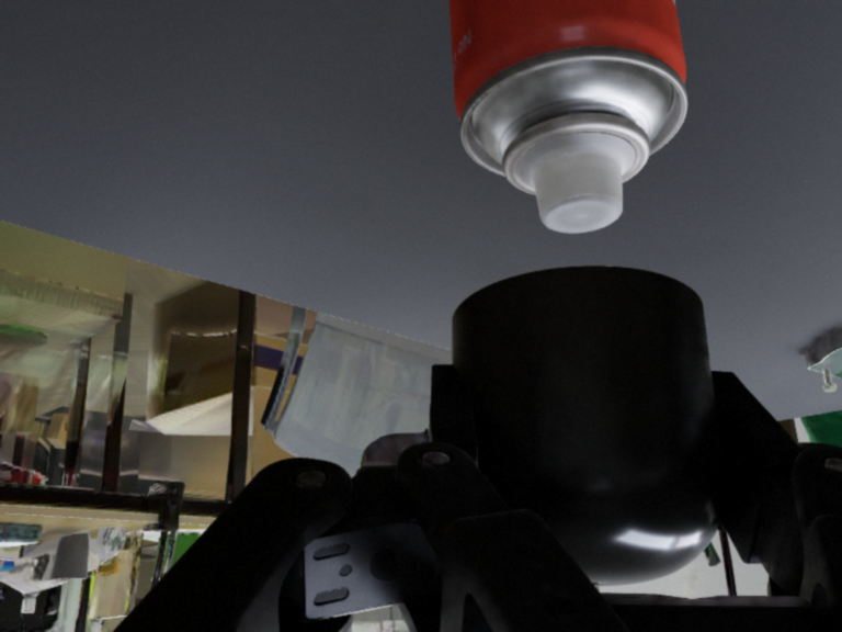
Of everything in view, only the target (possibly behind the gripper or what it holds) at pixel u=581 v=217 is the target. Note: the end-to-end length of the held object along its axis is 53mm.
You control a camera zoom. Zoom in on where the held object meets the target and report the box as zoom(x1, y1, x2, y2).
zoom(290, 112, 810, 632)
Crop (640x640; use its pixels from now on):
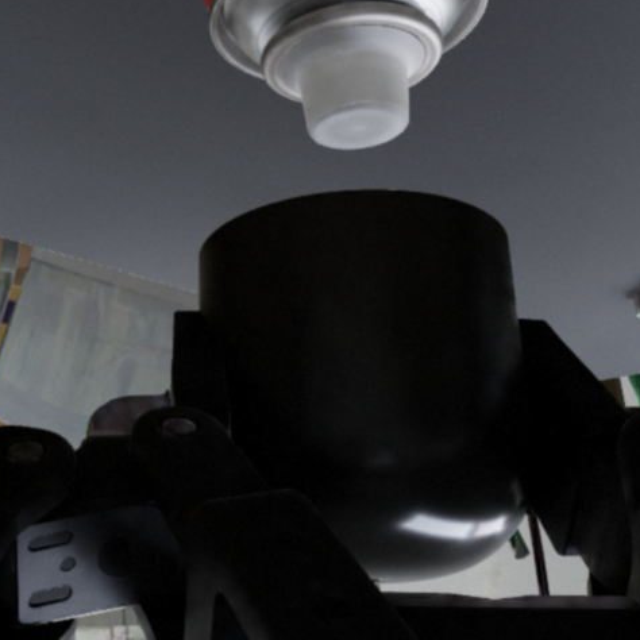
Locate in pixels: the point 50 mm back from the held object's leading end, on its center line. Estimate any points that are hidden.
(369, 559)
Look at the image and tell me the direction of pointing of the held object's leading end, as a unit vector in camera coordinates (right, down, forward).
[0.02, -0.92, 0.40]
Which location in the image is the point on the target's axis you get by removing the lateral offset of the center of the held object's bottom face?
(371, 248)
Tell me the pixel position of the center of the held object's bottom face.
(349, 257)
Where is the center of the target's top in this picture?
(358, 130)
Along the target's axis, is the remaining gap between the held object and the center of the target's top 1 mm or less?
no
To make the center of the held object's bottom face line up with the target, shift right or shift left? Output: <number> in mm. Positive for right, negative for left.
3.8
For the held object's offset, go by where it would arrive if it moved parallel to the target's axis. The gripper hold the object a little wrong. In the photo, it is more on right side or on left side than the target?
Left side
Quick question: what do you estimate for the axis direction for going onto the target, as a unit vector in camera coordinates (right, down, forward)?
[-0.03, -0.94, 0.34]
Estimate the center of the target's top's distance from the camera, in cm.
17.9 cm
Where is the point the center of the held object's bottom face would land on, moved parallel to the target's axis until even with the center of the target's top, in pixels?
(337, 141)
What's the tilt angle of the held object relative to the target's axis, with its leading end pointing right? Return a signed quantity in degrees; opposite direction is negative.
2
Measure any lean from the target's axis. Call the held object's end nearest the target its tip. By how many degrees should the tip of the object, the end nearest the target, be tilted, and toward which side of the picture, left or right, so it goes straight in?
2° to the left
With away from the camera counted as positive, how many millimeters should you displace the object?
-3.6 mm
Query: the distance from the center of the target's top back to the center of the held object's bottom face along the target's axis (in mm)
22.1 mm
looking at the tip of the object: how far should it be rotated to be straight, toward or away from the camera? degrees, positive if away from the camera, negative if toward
-4°
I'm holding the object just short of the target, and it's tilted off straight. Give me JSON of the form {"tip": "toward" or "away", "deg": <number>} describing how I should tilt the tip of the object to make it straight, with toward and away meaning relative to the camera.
{"tip": "toward", "deg": 4}
